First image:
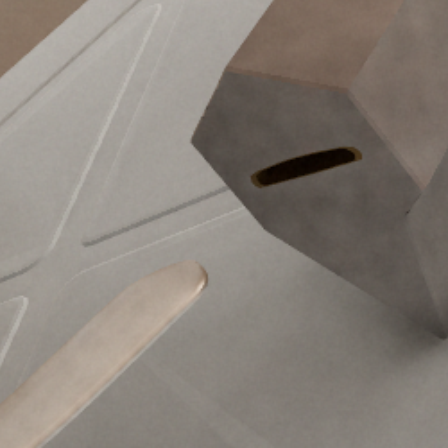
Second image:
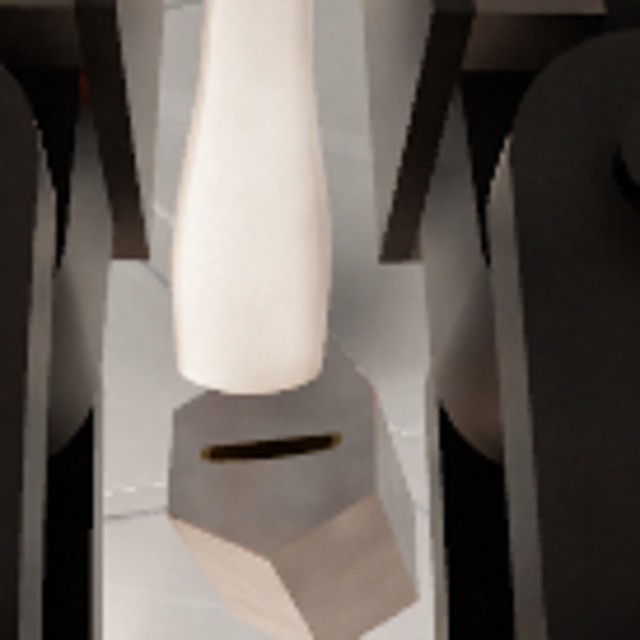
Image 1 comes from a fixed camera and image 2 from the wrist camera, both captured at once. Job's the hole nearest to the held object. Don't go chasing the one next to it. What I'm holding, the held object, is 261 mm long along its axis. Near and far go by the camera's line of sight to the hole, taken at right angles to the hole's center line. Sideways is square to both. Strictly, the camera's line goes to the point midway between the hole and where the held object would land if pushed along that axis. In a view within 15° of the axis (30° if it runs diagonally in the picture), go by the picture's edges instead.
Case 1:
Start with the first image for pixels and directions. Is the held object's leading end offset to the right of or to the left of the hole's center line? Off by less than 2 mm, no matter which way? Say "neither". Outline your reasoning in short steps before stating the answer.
Leading end at (193, 264), hole at (303, 165)
Gap along the axis ≈ 20.7 mm
Pushed straight in, it lands at (270, 147)
Its miss has a component of 37.8 px to the left
Scale that way ≈ 7.92 px/mm
Offset = 37.8 / 7.92 = 4.8 mm
Final answer: Left
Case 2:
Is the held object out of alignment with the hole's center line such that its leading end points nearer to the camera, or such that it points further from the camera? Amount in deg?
Nearer, 8°
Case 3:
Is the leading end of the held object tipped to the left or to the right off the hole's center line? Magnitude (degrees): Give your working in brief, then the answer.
Leading end at (193, 264)
20 mm back along its center line: (68, 375)
If it were straight, that would be at (108, 394)
The difference has a component of 44.7 px to the left
At about 9.07 px/mm, that's 44.7 / 9.07 = 4.9 mm
Its back end leans asin(4.9 / 20) = 14° that way, so its leading end points to the right
Final answer: Right, 14°
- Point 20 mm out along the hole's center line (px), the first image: (231, 280)
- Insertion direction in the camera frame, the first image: [0.37, -0.63, 0.68]
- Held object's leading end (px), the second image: (250, 389)
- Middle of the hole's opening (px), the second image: (270, 449)
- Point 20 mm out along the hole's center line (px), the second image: (231, 367)
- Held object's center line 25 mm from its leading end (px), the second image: (248, 289)
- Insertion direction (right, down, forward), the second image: [0.18, 0.65, 0.74]
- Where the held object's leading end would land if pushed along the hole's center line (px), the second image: (289, 472)
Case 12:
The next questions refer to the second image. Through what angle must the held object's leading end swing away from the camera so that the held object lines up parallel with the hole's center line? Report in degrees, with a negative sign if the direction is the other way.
-14
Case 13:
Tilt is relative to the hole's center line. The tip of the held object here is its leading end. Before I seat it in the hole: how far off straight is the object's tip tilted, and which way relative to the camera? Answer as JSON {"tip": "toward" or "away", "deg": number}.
{"tip": "away", "deg": 14}
